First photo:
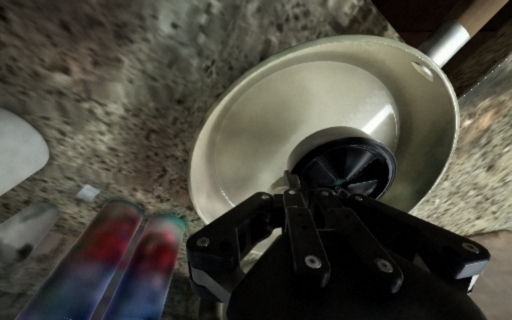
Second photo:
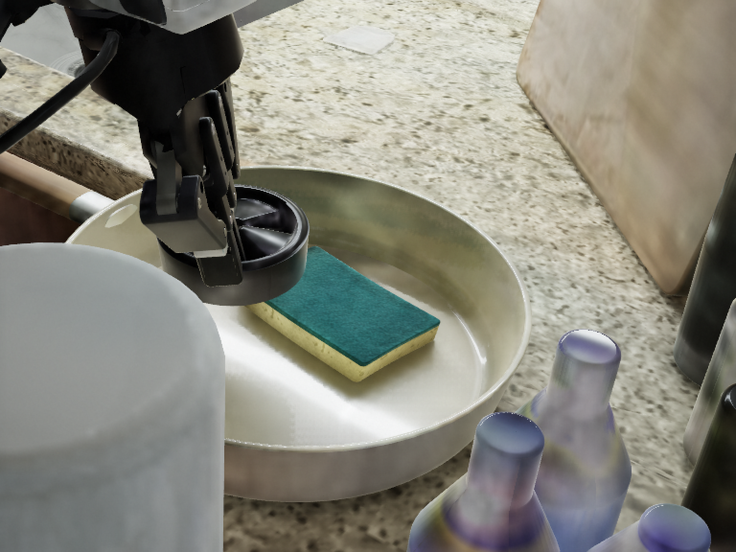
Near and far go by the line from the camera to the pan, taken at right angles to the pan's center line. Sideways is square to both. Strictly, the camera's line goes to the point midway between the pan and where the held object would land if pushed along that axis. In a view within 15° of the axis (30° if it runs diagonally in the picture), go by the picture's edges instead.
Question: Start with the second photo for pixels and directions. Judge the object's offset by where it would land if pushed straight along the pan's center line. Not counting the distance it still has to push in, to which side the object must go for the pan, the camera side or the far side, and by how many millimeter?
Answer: To the camera side, 3.6 mm.
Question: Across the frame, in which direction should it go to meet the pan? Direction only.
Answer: right
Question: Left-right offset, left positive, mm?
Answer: 36.3 mm
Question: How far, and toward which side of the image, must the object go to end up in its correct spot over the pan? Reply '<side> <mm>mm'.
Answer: right 36.3mm
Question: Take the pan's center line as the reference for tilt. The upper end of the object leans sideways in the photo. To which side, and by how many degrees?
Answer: Left, 1.9°
